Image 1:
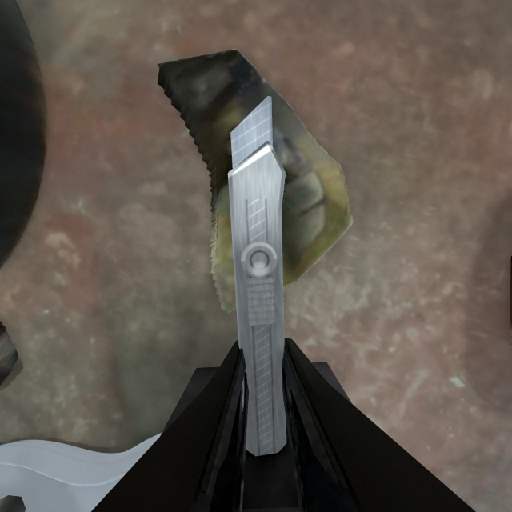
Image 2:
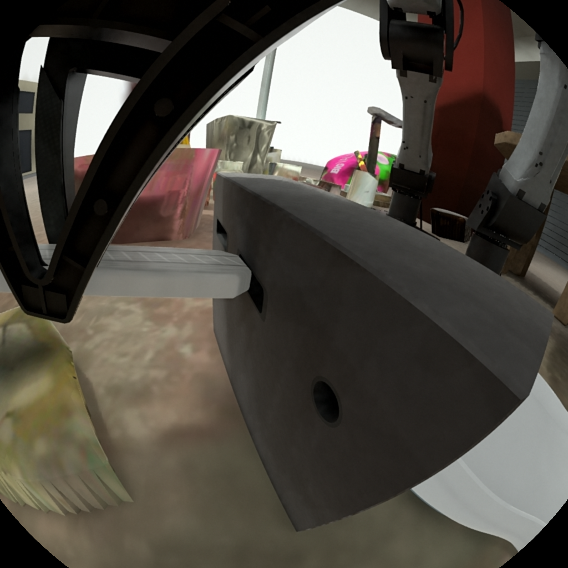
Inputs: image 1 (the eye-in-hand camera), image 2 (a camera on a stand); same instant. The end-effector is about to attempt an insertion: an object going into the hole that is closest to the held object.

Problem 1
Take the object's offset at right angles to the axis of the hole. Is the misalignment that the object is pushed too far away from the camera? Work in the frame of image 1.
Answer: No

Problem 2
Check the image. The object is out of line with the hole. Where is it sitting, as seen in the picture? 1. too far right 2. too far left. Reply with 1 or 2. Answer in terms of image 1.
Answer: 1

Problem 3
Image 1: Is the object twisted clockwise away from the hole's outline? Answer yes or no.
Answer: No

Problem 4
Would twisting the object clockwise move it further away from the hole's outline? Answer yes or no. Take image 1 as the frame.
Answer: No

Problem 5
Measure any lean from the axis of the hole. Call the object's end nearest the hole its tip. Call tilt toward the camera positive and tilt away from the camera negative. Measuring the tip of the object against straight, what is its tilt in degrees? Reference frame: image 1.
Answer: -7°
